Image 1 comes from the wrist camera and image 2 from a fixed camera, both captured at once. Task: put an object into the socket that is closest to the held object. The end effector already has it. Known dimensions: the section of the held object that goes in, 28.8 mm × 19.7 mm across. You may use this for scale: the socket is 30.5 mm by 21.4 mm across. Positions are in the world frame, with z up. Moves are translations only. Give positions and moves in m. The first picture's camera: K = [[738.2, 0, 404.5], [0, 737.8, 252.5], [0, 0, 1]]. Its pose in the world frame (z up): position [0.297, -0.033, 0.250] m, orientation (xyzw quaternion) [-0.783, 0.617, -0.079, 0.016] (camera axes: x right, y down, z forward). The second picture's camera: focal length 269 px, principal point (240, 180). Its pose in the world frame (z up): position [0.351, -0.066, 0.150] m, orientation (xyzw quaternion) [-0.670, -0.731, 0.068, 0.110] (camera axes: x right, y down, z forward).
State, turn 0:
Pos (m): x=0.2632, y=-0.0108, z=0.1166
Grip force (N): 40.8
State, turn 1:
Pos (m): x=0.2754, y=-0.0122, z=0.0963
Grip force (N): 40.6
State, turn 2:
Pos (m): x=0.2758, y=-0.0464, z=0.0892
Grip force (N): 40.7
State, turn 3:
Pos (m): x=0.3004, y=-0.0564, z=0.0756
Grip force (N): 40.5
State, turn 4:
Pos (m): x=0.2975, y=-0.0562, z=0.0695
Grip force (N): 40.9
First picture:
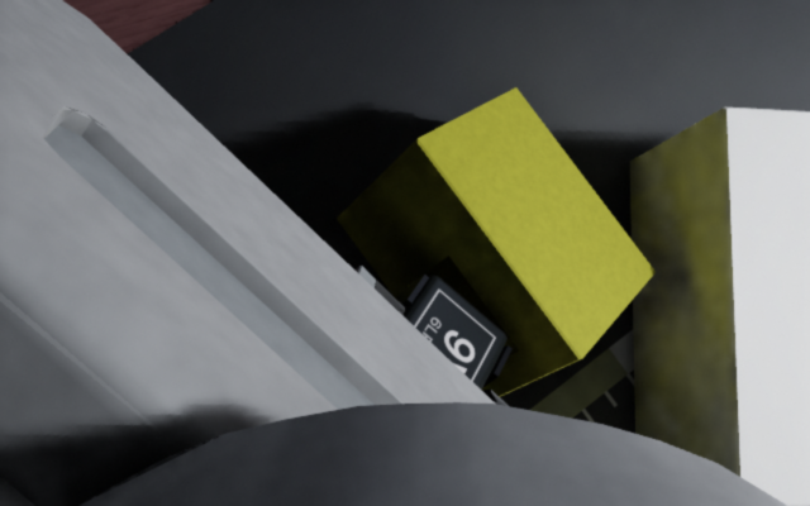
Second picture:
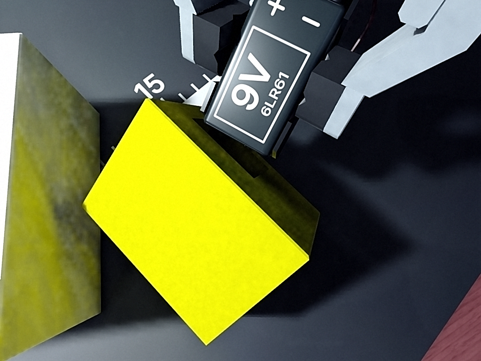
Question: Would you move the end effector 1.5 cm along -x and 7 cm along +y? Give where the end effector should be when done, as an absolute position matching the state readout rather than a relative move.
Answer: x=0.2825, y=0.0138, z=0.0695
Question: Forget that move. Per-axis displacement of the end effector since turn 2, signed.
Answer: x=0.0217, y=-0.0098, z=-0.0197
